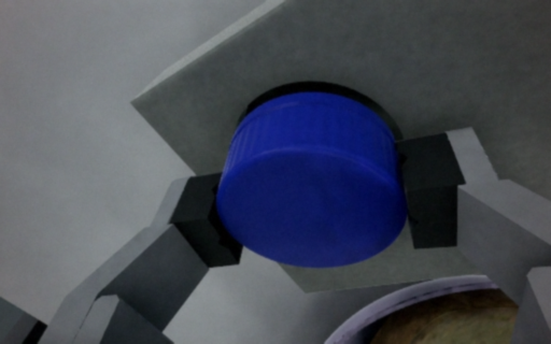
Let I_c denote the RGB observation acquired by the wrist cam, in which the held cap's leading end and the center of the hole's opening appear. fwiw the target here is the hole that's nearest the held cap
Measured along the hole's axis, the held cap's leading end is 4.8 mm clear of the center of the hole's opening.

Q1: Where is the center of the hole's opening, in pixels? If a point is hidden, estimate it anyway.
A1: (315, 160)

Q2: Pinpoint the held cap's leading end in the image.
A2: (311, 163)

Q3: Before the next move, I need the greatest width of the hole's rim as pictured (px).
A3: 175

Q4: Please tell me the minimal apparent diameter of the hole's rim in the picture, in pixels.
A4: 134

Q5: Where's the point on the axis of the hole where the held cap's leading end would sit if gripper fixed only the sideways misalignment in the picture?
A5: (312, 172)

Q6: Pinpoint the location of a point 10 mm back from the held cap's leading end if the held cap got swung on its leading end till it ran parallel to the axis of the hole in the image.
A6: (304, 191)

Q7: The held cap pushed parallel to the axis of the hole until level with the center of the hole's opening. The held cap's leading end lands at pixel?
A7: (314, 151)

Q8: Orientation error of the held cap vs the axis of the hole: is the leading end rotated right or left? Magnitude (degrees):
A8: 7° left

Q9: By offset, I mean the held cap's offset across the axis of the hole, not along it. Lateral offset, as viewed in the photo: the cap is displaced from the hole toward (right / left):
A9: Left

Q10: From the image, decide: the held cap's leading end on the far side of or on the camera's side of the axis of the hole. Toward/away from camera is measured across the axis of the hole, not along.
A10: camera's side

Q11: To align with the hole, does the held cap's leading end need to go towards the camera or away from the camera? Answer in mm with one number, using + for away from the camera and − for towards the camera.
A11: +2.8
